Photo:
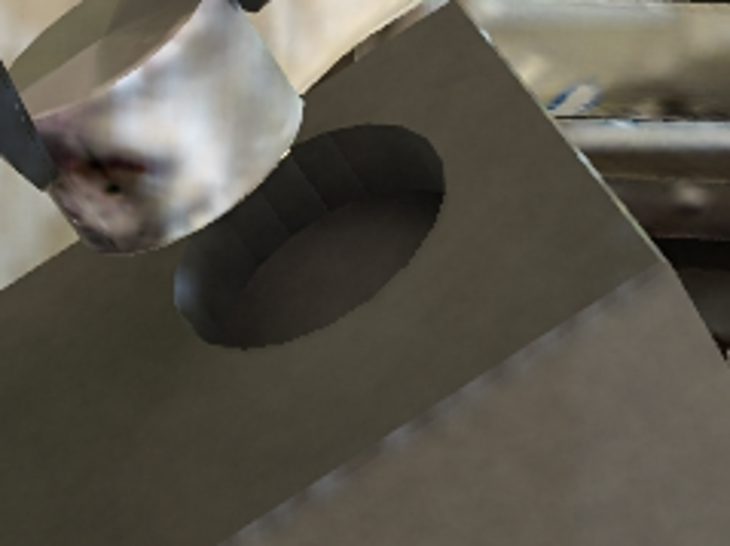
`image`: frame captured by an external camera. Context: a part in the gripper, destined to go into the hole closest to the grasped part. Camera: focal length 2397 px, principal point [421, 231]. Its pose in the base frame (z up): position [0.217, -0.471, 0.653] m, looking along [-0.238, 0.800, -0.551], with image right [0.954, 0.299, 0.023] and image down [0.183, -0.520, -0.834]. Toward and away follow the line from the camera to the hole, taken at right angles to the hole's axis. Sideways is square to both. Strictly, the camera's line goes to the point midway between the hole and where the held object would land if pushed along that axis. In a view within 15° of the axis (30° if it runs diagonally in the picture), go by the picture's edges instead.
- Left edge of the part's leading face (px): [86, 247]
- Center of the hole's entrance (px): [307, 232]

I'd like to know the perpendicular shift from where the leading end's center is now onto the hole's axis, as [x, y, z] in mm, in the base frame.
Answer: [-0.1, 5.9, 1.6]
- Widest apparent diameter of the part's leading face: 258 px
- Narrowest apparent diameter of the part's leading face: 104 px
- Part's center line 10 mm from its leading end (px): [117, 62]

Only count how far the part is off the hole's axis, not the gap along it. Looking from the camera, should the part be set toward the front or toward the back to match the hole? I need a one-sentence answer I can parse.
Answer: It should be set toward the back.
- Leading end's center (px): [195, 172]

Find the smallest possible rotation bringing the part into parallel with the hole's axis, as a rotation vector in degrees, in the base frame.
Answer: [5, 4, 4]
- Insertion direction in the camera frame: [0.44, 0.68, 0.58]

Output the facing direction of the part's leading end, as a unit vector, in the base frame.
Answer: [0.49, 0.14, -0.86]
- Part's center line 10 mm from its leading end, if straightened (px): [121, 69]

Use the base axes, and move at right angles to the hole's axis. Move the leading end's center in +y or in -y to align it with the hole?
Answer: +y

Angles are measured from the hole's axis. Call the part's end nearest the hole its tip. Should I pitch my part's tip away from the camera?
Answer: Yes.

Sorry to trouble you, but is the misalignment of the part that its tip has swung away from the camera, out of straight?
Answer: No
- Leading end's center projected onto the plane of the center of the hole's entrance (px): [281, 292]
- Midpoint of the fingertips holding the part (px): [132, 86]
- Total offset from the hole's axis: 6 mm
